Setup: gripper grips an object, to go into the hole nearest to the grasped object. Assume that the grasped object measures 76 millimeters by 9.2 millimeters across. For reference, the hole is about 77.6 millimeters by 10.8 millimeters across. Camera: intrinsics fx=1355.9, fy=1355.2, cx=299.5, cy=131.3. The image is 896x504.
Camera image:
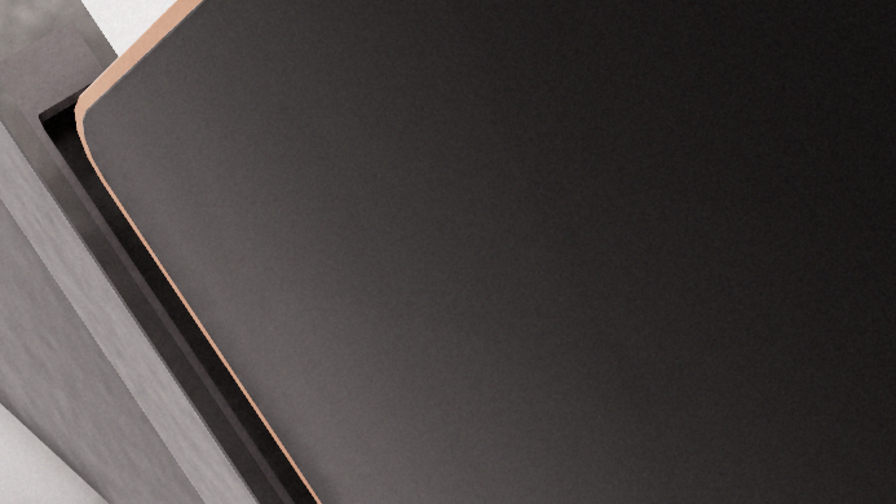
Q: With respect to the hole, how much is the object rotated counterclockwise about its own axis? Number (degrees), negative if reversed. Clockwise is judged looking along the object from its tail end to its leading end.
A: 0

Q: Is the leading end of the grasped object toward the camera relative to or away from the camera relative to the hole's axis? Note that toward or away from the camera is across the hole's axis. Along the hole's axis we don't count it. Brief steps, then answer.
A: Leading end at (245, 340), hole at (224, 331)
Gap along the axis ≈ 8.1 mm
Pushed straight in, it lands at (224, 346)
Its miss has a component of 4.7 px toward the camera
Scale that way ≈ 6.82 px/mm
Offset = 4.7 / 6.82 = 0.7 mm
Answer: toward

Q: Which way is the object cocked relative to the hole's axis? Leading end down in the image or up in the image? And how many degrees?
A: 1° up

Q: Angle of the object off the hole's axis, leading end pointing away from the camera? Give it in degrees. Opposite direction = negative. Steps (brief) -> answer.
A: If it were straight, the object would be seen about 22° from end-on
It's seen about 23° from end-on
Its tail end leans 23 - 22 = 1° away from the camera, so its leading end points toward the camera
Answer: -1
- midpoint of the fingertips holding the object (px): (483, 297)
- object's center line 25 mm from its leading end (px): (326, 317)
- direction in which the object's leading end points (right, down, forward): [-0.41, 0.24, 0.88]
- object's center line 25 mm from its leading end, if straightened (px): (322, 315)
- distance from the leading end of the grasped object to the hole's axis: 2.1 mm
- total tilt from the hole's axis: 1°
